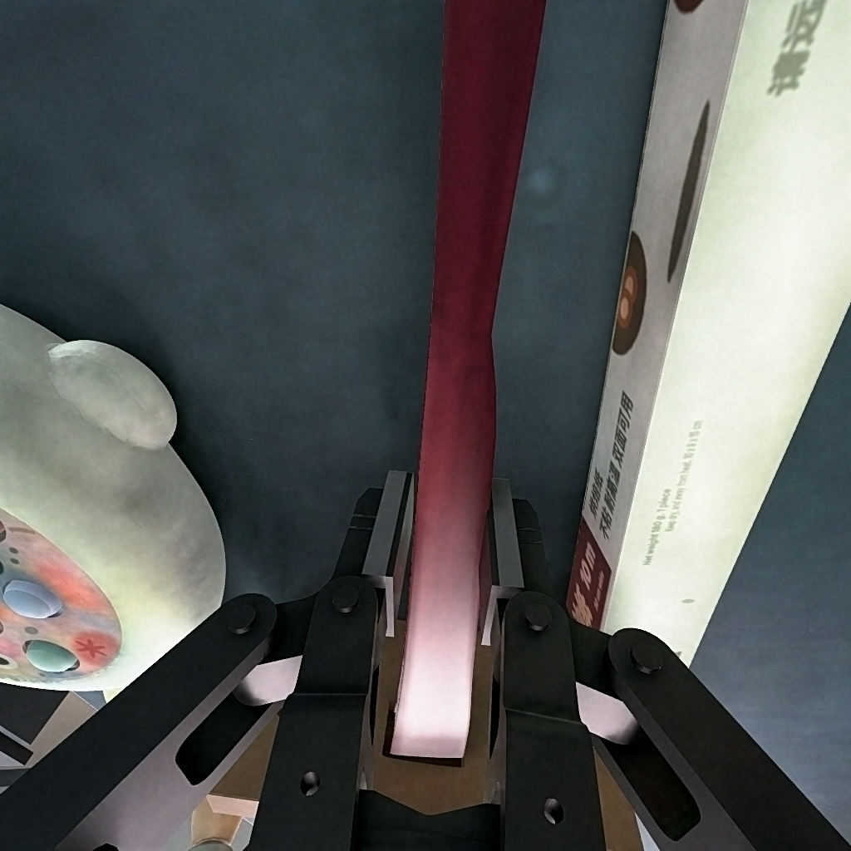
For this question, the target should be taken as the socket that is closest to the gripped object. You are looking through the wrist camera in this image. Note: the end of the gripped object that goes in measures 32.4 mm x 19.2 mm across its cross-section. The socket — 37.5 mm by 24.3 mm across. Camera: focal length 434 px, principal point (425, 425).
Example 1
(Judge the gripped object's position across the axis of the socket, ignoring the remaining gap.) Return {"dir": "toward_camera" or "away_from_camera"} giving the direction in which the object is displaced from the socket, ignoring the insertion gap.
{"dir": "toward_camera"}
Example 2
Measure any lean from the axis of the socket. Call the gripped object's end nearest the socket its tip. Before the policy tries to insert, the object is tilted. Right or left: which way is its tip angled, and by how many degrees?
Right, 3 degrees
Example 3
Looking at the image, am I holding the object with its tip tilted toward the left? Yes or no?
No
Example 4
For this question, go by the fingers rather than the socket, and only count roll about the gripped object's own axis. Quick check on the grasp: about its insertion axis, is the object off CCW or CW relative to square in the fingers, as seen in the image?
CCW
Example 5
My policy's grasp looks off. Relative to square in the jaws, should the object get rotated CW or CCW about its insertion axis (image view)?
CW
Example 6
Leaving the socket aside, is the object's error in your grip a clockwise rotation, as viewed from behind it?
No
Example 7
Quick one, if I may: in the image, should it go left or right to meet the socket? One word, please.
left
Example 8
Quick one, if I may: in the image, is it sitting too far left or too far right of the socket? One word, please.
right
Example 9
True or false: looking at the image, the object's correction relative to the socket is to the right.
False
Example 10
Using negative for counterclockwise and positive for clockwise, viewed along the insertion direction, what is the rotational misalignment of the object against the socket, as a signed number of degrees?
-3°
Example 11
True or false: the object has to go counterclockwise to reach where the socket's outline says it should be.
False.
